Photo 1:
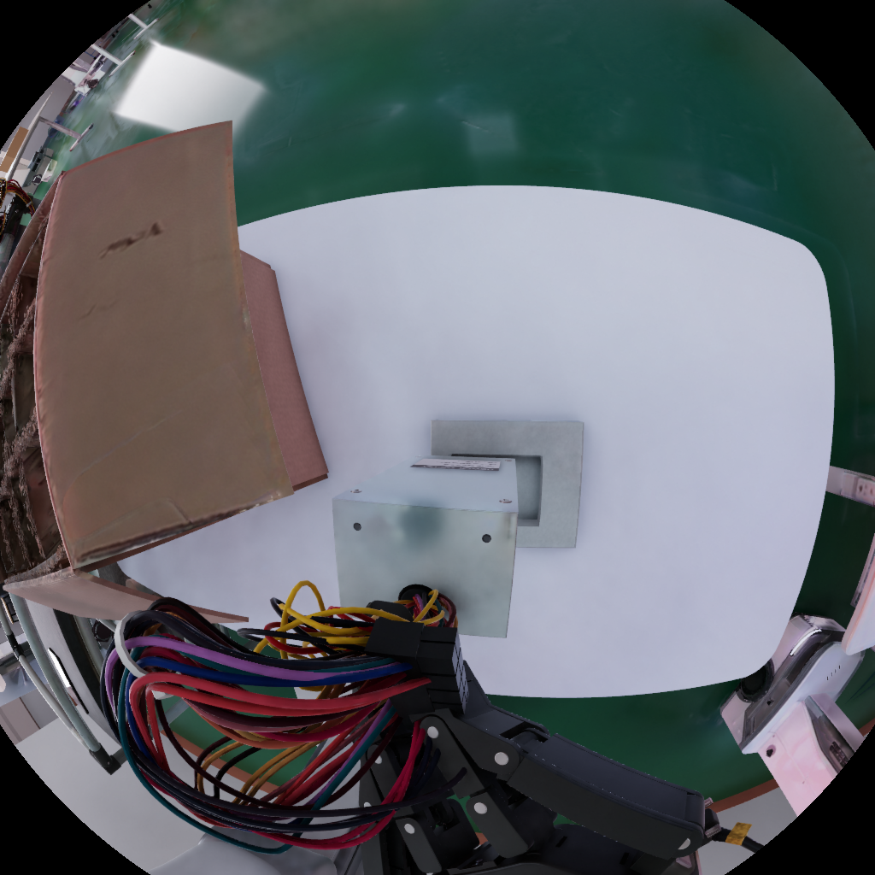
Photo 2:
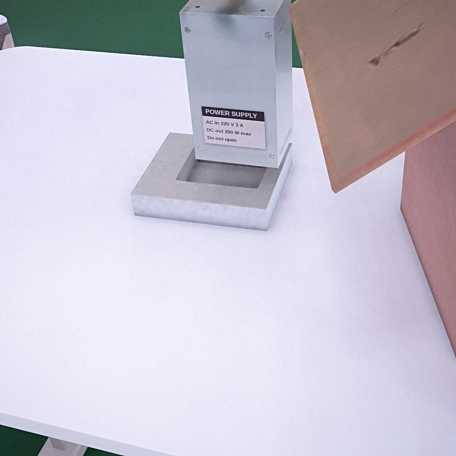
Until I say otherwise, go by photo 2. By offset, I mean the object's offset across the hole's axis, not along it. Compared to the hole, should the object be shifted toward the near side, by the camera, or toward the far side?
Toward the far side, 11 mm.
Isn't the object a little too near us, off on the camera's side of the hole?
Yes
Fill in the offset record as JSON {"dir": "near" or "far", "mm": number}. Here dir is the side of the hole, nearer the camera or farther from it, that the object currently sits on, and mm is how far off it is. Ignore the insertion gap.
{"dir": "near", "mm": 11}
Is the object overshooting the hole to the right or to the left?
right
